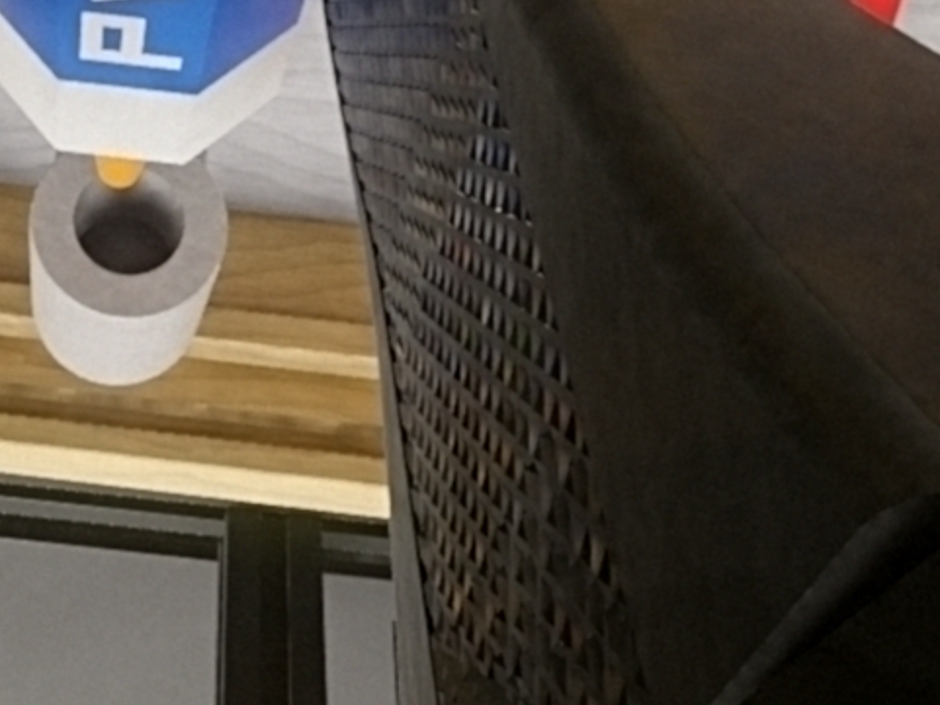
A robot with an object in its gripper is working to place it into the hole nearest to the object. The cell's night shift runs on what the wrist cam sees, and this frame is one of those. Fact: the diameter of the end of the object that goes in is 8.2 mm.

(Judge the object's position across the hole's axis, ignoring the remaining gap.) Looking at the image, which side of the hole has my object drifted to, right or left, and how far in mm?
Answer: Left, 2 mm
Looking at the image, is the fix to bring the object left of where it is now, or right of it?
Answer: The fix is to bring it right.
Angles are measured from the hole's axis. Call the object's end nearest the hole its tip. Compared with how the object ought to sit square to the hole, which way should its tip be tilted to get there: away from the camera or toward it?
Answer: Away from the camera
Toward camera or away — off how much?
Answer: 1 mm away from the camera.
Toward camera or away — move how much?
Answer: 1 mm toward the camera.
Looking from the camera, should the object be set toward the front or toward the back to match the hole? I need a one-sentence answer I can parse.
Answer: It should be set toward the front.
